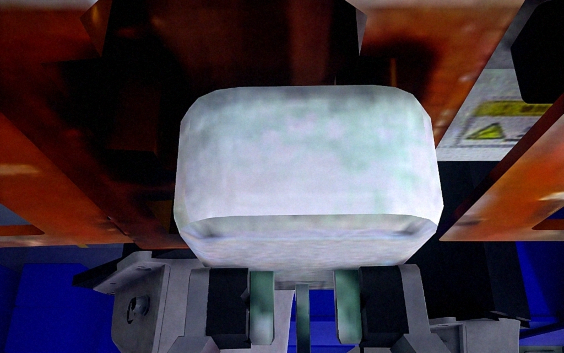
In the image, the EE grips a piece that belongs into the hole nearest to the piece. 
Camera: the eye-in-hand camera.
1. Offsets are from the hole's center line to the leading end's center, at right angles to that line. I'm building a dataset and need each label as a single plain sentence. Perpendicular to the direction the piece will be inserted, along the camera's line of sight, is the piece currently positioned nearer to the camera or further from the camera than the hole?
It is positioned further from the camera.

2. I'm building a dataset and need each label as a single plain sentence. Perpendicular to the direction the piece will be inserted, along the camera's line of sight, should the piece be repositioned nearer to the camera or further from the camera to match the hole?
It should be repositioned nearer to the camera.

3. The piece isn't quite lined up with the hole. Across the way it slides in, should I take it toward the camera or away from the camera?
toward

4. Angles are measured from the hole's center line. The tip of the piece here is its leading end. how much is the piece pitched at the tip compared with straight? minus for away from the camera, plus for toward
+2°

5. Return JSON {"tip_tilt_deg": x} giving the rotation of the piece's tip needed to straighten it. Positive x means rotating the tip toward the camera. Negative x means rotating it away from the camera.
{"tip_tilt_deg": -2}

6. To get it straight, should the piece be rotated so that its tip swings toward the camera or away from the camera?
Away from the camera

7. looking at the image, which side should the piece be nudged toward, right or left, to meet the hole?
left
